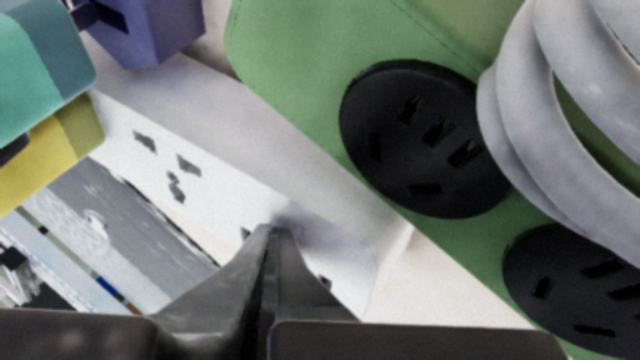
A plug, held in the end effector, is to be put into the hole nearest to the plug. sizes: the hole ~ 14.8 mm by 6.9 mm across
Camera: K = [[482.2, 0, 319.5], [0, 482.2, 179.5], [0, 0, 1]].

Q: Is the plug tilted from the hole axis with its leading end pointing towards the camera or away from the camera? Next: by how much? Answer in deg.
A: 5° away
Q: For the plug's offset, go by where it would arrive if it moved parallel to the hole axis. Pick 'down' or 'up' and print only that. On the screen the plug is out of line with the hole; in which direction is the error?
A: up
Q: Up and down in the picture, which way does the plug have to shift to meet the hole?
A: Down
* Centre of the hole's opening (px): [108, 16]
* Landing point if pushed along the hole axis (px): [85, 5]
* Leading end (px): [81, 7]
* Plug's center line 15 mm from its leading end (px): [40, 29]
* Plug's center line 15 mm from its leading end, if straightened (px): [37, 29]
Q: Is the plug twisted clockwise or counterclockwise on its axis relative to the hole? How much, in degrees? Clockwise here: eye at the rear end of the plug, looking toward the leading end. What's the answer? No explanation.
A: 12° counterclockwise
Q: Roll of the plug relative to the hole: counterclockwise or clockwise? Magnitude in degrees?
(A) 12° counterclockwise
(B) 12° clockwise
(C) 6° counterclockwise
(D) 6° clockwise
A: A
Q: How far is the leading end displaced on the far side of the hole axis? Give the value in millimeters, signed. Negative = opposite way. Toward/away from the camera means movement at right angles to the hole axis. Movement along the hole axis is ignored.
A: 8.6
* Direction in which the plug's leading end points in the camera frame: [0.46, -0.64, 0.61]
